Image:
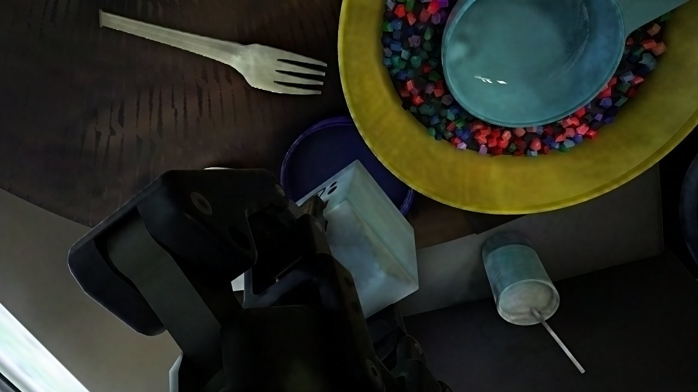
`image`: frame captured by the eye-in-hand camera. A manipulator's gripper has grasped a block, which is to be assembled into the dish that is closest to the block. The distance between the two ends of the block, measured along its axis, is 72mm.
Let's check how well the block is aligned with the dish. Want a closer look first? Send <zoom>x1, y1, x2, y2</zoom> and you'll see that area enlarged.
<zoom>250, 40, 560, 350</zoom>
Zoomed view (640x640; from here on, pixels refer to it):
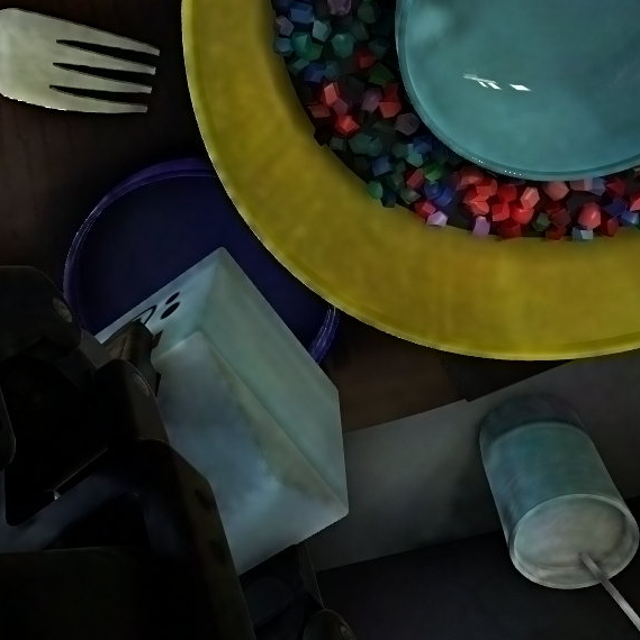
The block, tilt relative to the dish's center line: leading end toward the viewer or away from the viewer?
away
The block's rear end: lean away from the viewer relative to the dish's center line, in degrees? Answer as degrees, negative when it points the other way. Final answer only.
-8
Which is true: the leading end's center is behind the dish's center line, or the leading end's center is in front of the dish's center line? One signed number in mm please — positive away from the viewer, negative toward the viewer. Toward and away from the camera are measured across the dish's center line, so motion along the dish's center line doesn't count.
-17.4
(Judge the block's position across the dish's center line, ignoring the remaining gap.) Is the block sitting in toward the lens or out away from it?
in
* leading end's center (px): [201, 372]
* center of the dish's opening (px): [199, 301]
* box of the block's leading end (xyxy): [67, 241, 339, 488]
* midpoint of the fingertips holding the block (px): [182, 441]
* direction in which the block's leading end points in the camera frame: [0.10, -0.35, 0.93]
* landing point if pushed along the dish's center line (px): [225, 259]
